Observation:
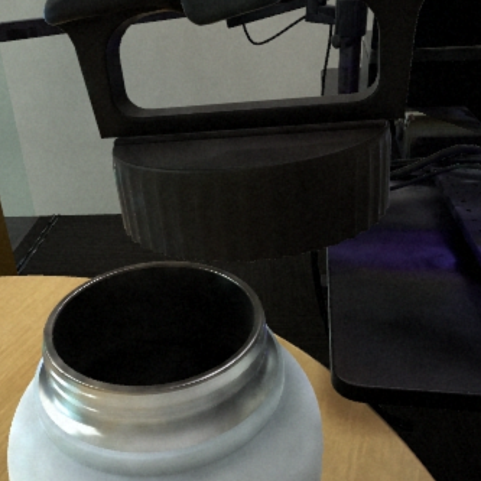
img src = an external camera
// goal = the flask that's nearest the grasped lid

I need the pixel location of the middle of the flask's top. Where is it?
[154, 314]
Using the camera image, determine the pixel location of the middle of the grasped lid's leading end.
[252, 205]
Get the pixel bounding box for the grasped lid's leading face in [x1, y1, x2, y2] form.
[125, 167, 389, 264]
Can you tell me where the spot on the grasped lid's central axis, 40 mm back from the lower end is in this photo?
[238, 47]
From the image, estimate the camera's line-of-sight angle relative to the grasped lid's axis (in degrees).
70 degrees
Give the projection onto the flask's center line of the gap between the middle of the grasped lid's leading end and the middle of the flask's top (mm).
23.8 mm
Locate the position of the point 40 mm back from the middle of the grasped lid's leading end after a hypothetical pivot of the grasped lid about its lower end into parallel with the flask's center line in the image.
[250, 47]
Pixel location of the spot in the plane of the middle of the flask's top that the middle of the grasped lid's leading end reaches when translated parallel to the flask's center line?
[254, 282]
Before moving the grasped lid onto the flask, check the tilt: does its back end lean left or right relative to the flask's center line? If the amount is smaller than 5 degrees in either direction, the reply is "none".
none
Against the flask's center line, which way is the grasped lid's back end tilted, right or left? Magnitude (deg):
Left, 4 degrees
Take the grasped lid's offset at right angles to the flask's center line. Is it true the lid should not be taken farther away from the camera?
Yes
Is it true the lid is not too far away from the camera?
No
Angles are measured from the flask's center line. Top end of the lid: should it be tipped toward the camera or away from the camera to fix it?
toward
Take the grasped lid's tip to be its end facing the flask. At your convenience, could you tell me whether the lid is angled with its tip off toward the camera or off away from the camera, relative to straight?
Toward
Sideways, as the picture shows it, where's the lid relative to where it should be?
Too far right
